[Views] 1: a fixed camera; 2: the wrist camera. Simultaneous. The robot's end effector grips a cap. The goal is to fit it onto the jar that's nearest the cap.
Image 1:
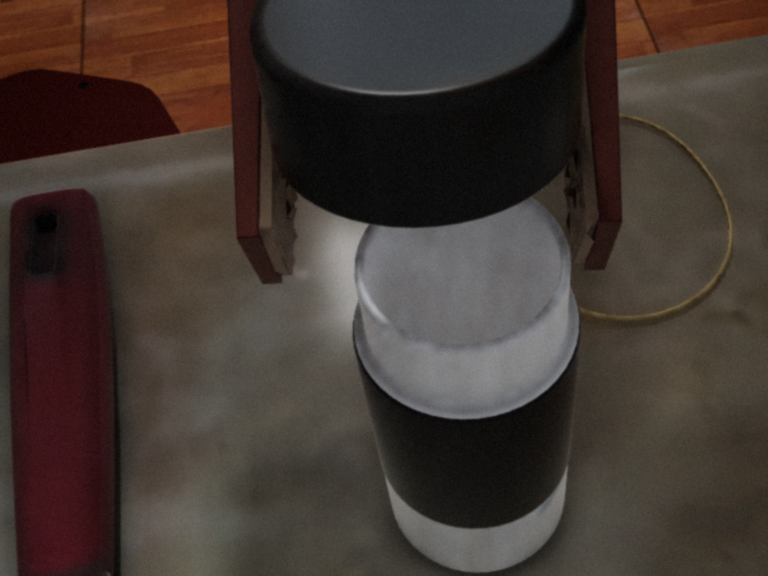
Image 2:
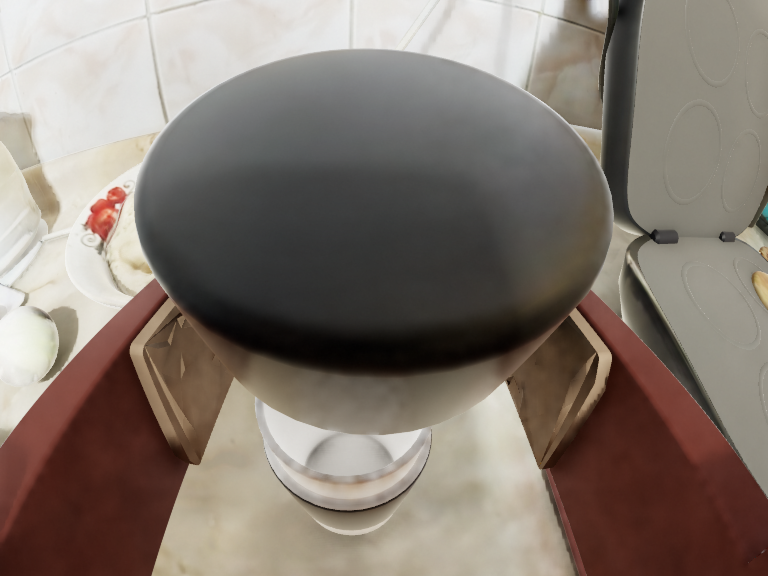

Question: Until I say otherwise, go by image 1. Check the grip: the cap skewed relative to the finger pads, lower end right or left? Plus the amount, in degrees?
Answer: Right, 1 degree
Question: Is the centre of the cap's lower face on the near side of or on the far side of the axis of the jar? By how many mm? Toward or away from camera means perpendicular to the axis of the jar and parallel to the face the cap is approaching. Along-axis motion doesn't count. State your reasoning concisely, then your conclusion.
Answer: Image 1: lower end at [424, 126], jar at [461, 258]
Image 2: lower end at [371, 258], jar at [344, 393]
Let g be the gap along the axis, d the offset away from image 1's camera, and s the offset to the right in image 1
s ≈ -5.0 mm
In image 1 it looks 21.7 mm out along the axis: 0.6 g + 0.8 d + 0.02 s = 21.7
In image 2 it looks 18.6 mm out along the axis: 0.46 g - 0.88 d + 0.09 s = 18.6
Solving: g = 38.4 mm, d = -1.6 mm
=> Near side, 1.6 mm
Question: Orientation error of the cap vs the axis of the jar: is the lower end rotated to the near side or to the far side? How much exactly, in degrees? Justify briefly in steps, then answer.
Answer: Lower end at [424, 126]
20 mm back along its center line: [416, 17]
If it were straight, that would be at [417, 32]
The difference has a component of 16.0 px to the far side
At about 4.55 px/mm, that's 16.0 / 4.55 = 3.5 mm
Its rear end leans asin(3.5 / 20) = 10° that way, so its lower end points to the near side
=> Near side, 10 degrees
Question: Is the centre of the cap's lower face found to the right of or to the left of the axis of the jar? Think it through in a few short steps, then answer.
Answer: Lower end at [424, 126], jar at [461, 258]
Gap along the axis ≈ 38.7 mm
Pushed straight on, it lands at [436, 267]
Its miss has a component of 26.1 px left
Scale that way ≈ 5.21 px/mm
Offset = 26.1 / 5.21 = 5.0 mm
=> Left
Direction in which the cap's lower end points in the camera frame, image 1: [0.09, 0.71, 0.70]
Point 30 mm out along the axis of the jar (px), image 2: [338, 305]
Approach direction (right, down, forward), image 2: [-0.05, 0.69, 0.72]
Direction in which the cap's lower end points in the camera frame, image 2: [-0.06, 0.56, 0.83]
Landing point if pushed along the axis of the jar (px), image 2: [366, 387]
